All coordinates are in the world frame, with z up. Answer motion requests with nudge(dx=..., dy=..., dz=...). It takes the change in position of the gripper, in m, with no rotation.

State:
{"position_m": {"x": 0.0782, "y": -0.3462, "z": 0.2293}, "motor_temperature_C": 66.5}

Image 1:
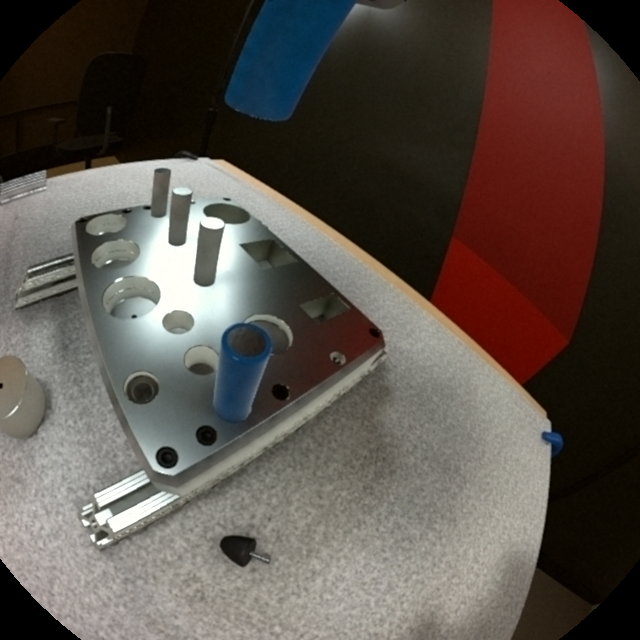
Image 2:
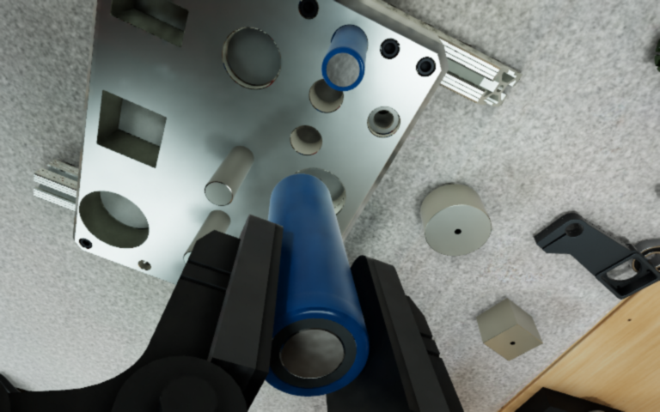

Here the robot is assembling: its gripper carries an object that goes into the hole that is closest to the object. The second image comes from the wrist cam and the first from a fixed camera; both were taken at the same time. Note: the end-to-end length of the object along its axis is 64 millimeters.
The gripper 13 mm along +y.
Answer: nudge(dx=0.0000, dy=0.0130, dz=0.0000)
